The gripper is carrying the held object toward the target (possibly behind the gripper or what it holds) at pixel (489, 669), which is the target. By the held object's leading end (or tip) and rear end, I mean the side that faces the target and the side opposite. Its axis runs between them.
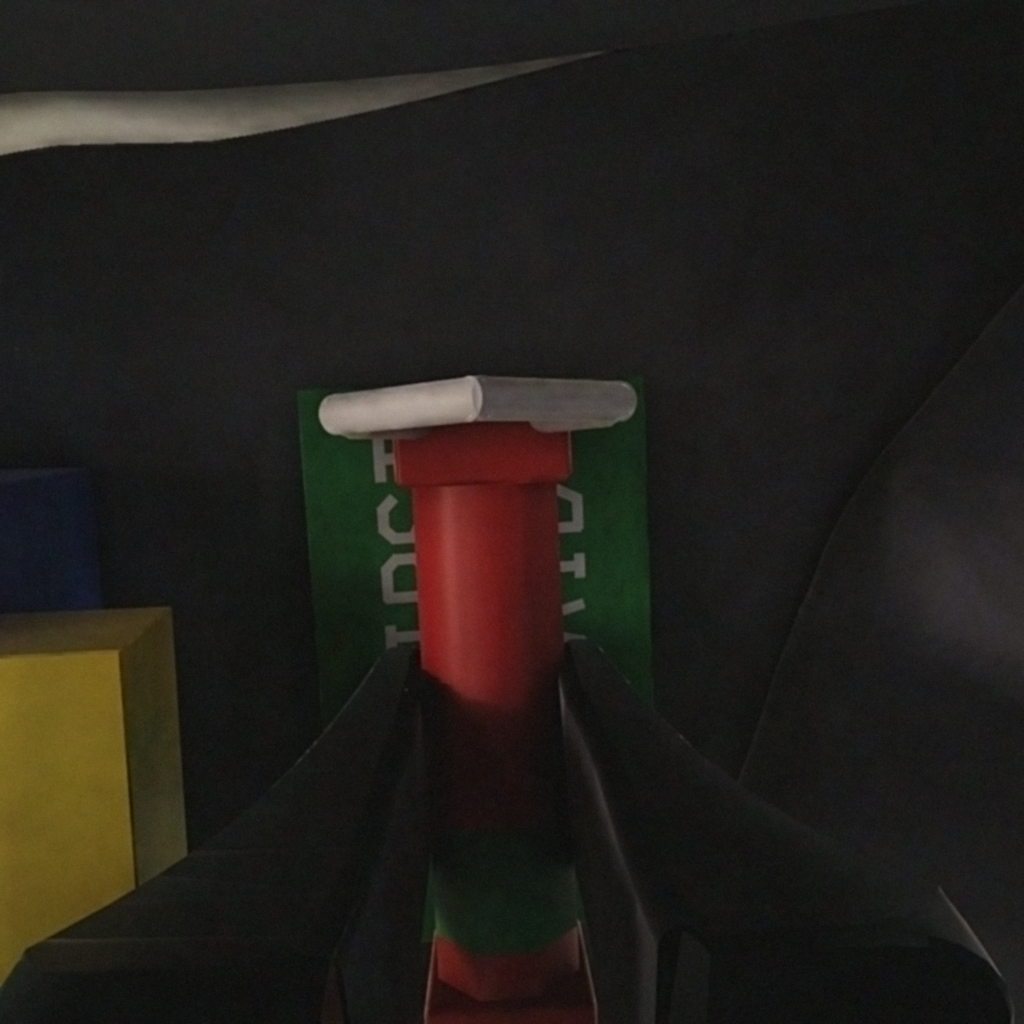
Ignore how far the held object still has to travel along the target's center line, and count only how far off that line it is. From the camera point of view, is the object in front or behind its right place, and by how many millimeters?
In front, 1 mm

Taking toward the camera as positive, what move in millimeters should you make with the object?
-1 mm

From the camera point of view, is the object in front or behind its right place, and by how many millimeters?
In front, 1 mm

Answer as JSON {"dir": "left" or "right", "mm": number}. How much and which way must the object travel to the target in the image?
{"dir": "right", "mm": 1}

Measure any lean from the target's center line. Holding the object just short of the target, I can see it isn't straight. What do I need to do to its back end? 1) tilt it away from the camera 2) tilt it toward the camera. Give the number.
1

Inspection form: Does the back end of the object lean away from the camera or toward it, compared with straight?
The back end leans 6.0° toward the camera.

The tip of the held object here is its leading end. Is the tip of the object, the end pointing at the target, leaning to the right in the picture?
Yes

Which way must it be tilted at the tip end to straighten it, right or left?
left

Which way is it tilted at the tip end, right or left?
right
